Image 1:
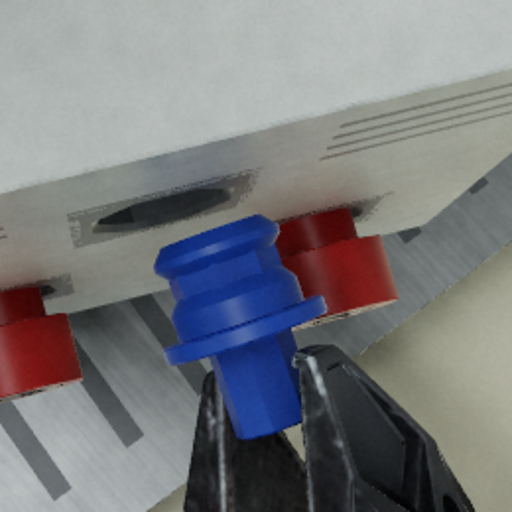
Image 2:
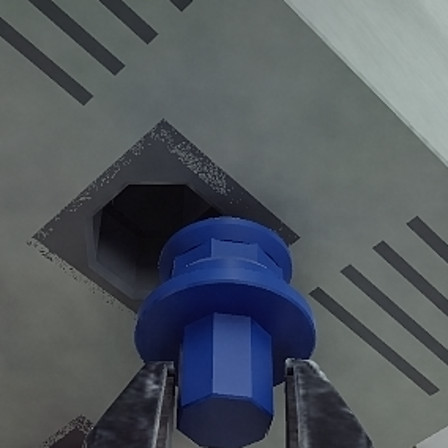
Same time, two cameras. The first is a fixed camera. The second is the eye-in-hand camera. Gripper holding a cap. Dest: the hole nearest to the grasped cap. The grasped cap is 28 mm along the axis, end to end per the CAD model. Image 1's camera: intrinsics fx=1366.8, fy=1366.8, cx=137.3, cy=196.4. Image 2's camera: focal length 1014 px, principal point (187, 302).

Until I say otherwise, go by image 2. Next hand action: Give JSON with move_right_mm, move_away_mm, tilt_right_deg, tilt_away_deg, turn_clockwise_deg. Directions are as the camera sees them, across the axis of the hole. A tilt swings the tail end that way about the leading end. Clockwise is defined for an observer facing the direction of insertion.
{"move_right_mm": -9.4, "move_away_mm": 2.3, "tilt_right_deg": 1, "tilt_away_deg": -8, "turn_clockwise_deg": 0}
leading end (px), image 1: (210, 231)
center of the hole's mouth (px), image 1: (161, 209)
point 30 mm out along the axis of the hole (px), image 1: (214, 414)
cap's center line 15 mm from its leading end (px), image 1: (246, 335)
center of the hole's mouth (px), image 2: (158, 241)
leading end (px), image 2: (225, 255)
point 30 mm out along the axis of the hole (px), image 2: (150, 390)
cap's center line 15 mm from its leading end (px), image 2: (224, 340)
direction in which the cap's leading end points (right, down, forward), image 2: [0.03, -0.74, 0.67]
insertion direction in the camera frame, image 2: [0.01, -0.64, 0.77]
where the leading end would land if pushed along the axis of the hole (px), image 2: (224, 229)
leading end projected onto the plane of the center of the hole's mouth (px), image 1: (198, 189)
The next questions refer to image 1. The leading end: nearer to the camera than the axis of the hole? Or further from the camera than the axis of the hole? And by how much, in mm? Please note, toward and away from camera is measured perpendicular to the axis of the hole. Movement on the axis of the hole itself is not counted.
7.7 mm nearer
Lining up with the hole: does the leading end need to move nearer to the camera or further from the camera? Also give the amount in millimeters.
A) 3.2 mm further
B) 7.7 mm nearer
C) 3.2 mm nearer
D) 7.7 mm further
D
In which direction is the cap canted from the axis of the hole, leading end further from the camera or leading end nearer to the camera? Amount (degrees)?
7 degrees nearer
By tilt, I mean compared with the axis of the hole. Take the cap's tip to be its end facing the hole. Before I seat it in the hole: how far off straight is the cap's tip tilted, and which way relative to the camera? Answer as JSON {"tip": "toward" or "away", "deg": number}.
{"tip": "toward", "deg": 7}
